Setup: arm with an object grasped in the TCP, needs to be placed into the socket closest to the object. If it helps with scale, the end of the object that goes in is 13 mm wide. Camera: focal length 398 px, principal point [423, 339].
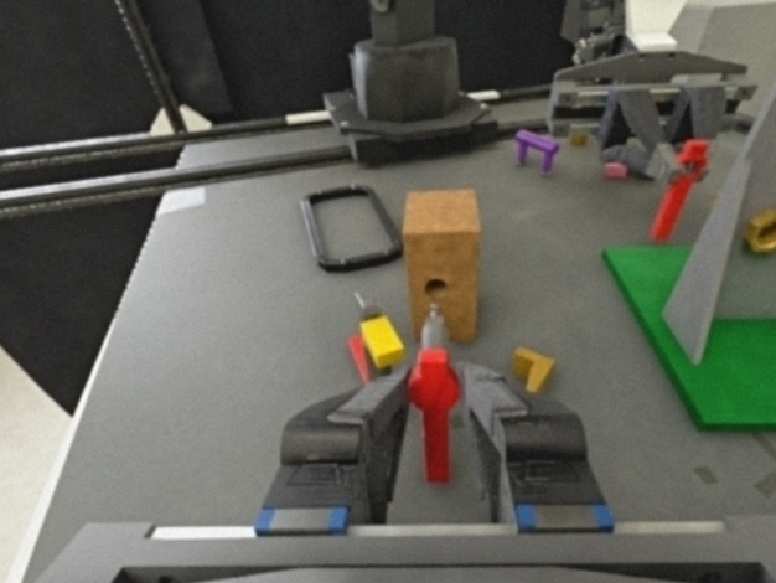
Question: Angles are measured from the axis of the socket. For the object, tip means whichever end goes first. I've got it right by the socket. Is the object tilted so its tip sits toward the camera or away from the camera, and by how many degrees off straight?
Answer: Tip away from the camera, 12°
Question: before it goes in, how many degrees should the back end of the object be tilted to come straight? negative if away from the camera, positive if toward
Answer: -12°
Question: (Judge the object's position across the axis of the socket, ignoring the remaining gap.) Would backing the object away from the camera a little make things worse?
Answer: Yes
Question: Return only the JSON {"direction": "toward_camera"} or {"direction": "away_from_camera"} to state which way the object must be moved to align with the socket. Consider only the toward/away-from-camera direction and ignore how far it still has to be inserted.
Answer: {"direction": "toward_camera"}
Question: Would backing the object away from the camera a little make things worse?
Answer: Yes
